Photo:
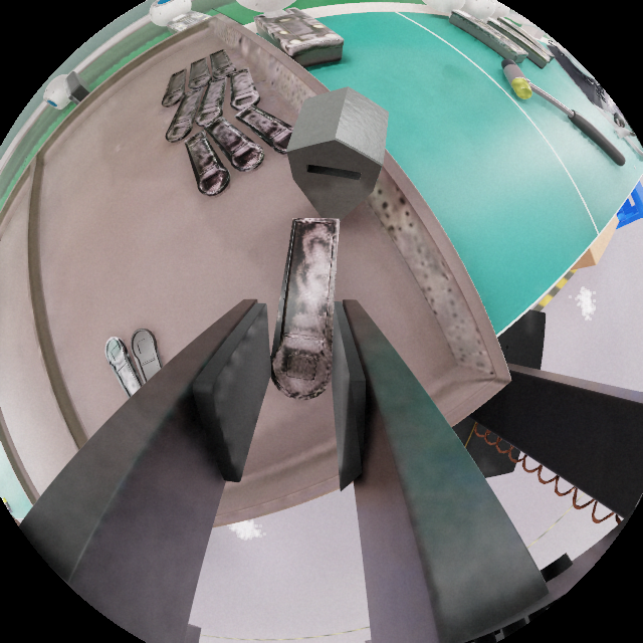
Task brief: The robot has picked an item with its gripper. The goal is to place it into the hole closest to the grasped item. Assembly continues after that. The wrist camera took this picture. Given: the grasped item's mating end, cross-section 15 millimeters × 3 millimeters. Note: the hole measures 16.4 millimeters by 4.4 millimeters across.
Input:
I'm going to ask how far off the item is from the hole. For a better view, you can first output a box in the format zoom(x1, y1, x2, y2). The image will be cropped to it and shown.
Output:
zoom(140, 80, 490, 430)
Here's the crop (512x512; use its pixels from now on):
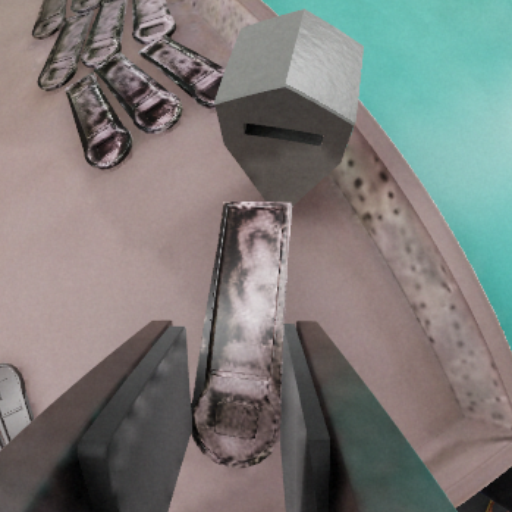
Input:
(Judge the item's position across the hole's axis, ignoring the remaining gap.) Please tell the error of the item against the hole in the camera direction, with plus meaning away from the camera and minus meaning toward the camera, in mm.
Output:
+8.3 mm
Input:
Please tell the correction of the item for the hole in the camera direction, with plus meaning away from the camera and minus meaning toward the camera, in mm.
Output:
-8.3 mm
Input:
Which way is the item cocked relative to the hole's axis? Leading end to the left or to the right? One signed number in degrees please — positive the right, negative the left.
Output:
-5
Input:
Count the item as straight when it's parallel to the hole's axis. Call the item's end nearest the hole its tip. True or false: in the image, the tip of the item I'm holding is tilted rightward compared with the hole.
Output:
False
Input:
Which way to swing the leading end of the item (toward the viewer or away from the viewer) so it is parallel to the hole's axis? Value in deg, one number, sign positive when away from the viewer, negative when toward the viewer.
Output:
0
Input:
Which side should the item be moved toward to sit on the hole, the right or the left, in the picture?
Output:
right
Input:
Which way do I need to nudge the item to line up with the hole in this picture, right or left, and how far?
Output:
Right, 2.0 mm
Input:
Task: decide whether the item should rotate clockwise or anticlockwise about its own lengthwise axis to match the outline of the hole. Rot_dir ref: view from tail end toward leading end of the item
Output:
Clockwise
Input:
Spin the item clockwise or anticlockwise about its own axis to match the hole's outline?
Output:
Clockwise
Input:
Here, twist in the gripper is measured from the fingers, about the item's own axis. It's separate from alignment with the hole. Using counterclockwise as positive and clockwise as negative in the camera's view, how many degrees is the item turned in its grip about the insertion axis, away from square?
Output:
+11°
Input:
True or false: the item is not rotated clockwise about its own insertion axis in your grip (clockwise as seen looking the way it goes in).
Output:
True
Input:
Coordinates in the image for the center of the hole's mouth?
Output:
[282, 134]
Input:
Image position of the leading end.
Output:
[257, 203]
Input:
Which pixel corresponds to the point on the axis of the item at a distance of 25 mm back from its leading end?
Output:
[245, 318]
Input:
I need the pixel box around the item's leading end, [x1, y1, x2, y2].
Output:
[223, 200, 292, 207]
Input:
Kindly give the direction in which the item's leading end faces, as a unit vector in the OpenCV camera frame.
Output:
[0.10, -1.00, -0.01]
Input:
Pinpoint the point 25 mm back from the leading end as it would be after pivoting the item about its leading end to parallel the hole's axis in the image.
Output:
[234, 316]
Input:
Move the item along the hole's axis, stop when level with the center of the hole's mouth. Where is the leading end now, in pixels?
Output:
[269, 151]
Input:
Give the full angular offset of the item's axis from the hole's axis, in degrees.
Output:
5
